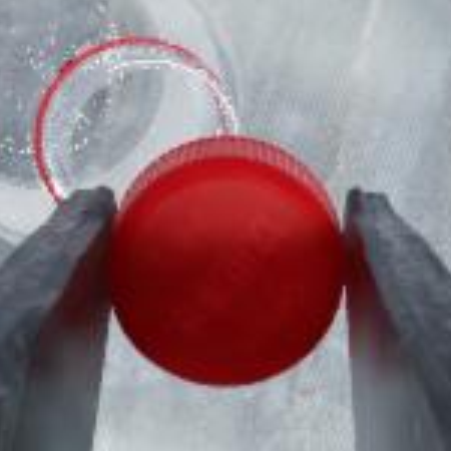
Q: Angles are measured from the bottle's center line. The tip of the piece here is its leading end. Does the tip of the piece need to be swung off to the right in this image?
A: No.
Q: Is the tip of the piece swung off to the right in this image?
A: Yes.
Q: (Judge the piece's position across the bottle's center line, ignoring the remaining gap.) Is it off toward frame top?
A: No
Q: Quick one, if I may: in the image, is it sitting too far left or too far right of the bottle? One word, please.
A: right
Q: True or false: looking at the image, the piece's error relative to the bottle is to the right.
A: True
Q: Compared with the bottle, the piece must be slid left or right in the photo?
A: Left
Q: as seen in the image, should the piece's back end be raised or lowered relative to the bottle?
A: it should be raised.
